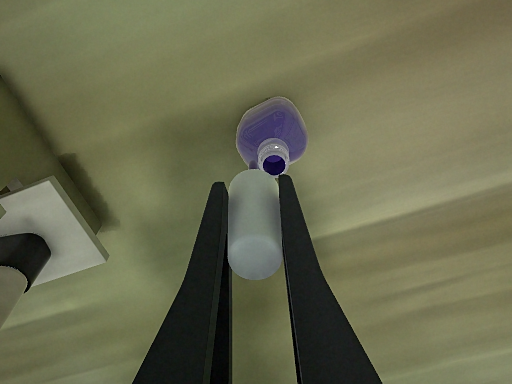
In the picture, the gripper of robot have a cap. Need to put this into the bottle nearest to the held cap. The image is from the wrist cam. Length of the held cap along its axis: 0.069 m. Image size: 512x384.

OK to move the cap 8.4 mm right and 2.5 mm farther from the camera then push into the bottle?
Not yet. Swing the cap's rear end 4.9° farther from the camera, pivoting on its leading end. Then make that move, and push it straight in.
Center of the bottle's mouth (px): (274, 165)
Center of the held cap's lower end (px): (253, 163)
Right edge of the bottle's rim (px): (285, 165)
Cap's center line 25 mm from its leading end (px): (253, 189)
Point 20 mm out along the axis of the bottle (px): (276, 189)
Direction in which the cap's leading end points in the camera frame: [-0.01, -0.41, 0.91]
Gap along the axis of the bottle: 2.6 mm
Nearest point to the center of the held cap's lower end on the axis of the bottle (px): (274, 168)
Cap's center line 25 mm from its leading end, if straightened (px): (252, 194)
